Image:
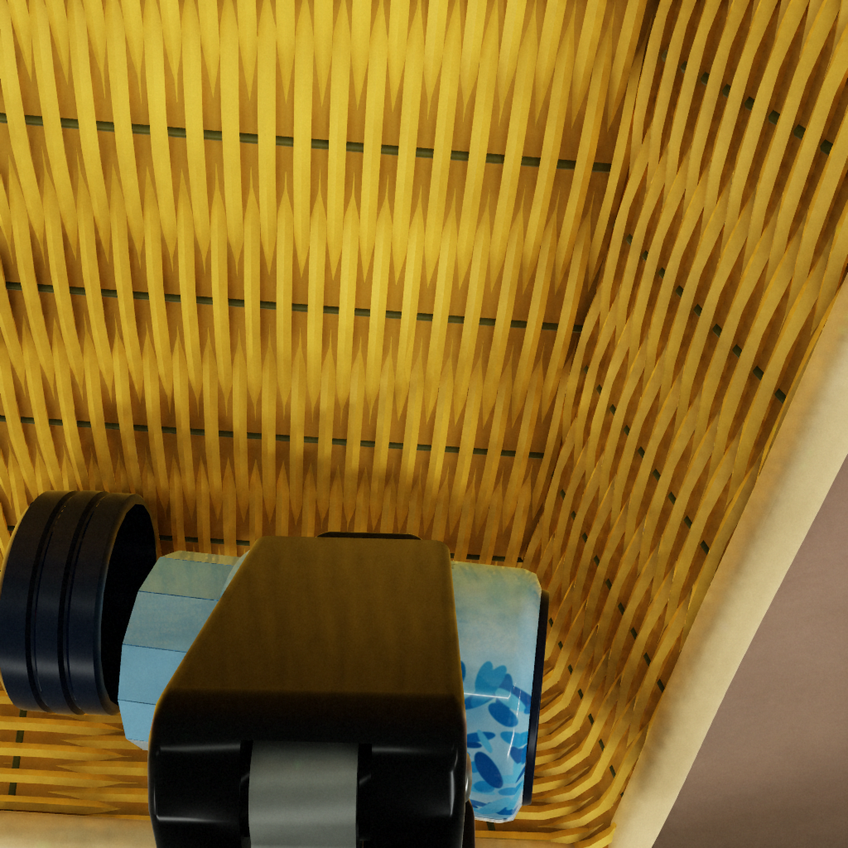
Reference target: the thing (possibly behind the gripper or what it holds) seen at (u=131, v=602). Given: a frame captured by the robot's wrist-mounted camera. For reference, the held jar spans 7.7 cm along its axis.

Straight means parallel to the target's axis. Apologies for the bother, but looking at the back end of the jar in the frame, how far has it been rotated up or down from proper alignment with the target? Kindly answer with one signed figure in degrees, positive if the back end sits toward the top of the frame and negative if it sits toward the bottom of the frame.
-4°
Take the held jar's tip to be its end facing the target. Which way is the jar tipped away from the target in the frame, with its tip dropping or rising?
rising
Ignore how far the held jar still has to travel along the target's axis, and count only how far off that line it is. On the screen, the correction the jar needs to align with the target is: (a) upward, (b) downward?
(a) upward
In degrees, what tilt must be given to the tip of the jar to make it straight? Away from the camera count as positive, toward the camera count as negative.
-9°
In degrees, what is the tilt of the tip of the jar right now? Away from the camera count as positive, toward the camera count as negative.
+9°
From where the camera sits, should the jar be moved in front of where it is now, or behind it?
behind
